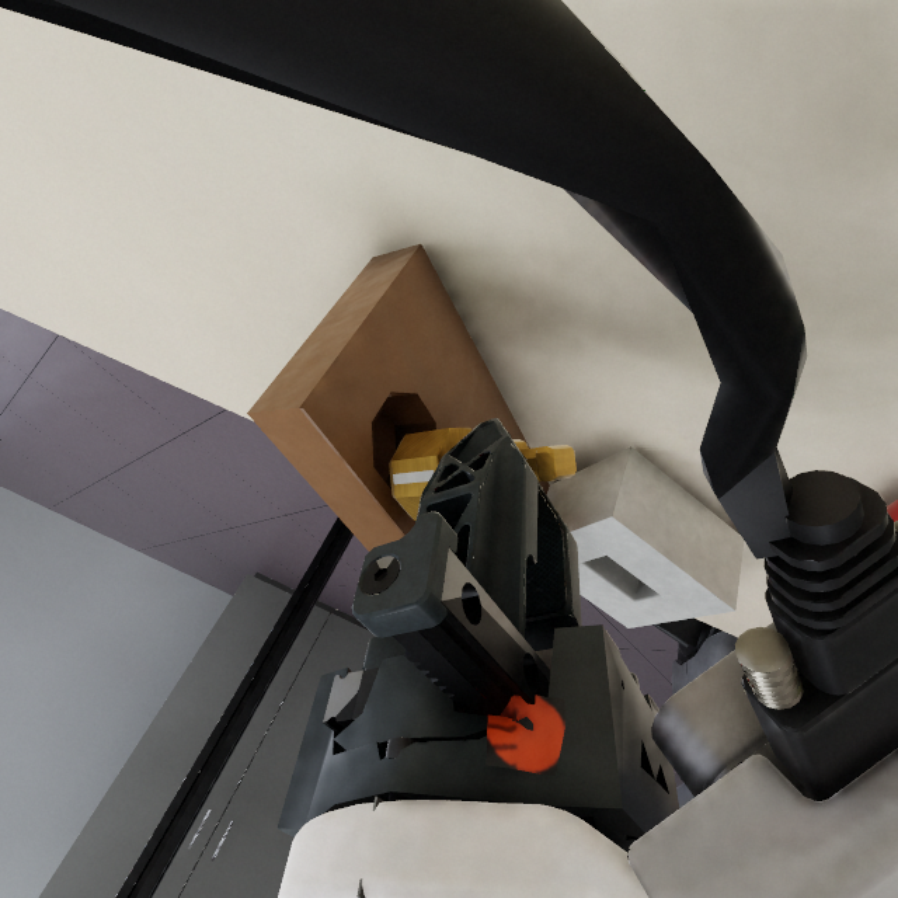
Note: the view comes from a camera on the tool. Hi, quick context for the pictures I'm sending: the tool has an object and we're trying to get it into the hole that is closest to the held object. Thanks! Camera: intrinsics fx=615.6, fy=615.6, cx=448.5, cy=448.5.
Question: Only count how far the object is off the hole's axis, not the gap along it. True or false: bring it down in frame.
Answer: False
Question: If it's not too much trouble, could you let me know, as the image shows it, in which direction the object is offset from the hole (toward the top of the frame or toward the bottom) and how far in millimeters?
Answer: Toward the bottom of the frame, 10.6 mm
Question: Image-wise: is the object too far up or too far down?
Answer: Too far down
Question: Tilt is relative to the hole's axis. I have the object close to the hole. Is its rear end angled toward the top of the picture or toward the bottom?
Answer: Top
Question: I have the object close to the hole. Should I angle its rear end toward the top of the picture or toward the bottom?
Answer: Bottom
